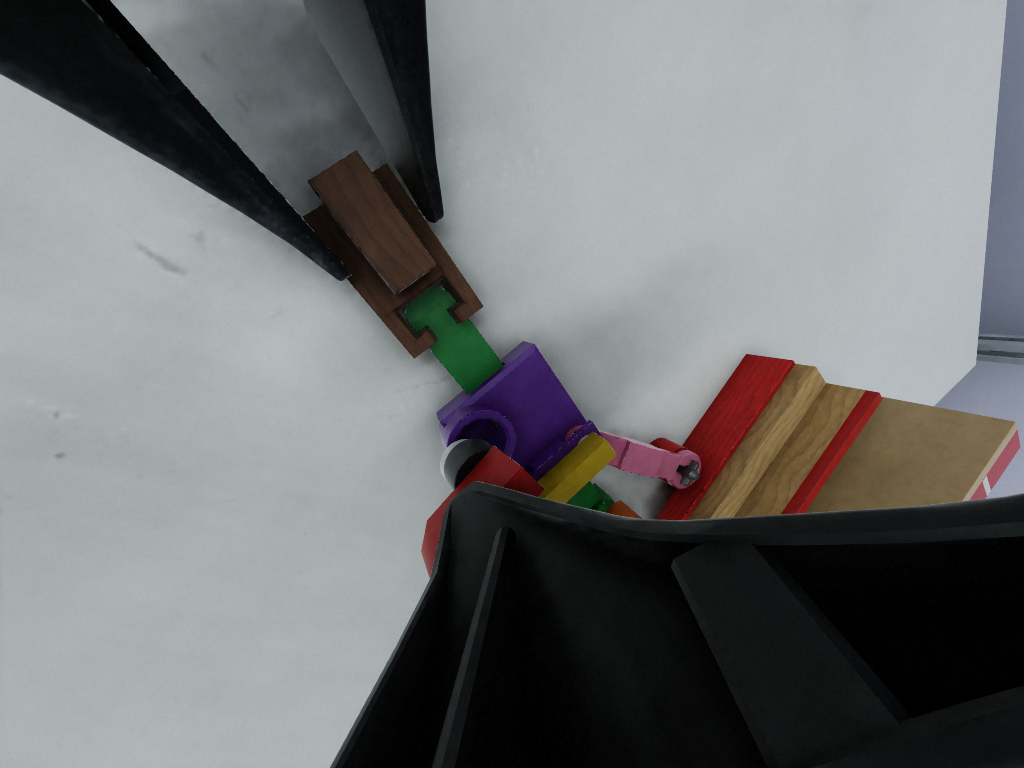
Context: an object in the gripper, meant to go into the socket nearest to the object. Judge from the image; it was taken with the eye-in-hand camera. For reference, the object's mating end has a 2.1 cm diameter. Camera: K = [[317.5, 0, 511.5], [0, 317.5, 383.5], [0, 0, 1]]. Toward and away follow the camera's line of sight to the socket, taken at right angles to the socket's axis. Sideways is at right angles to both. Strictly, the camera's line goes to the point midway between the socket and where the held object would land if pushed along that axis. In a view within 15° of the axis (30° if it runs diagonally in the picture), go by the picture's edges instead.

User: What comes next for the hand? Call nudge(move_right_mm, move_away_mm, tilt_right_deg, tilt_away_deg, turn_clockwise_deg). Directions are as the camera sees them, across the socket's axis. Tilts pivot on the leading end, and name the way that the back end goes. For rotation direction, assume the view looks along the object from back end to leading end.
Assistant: nudge(12.0, 0.5, -8, 2, 0)
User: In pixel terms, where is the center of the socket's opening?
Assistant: (482, 444)
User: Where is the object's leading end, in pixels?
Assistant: (461, 460)
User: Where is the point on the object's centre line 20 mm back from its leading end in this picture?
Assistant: (476, 476)
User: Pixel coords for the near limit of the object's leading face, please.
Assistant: (451, 442)
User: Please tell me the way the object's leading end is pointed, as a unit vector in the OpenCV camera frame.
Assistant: [-0.44, -0.13, 0.89]
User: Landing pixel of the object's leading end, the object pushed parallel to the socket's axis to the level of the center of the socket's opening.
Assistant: (460, 456)
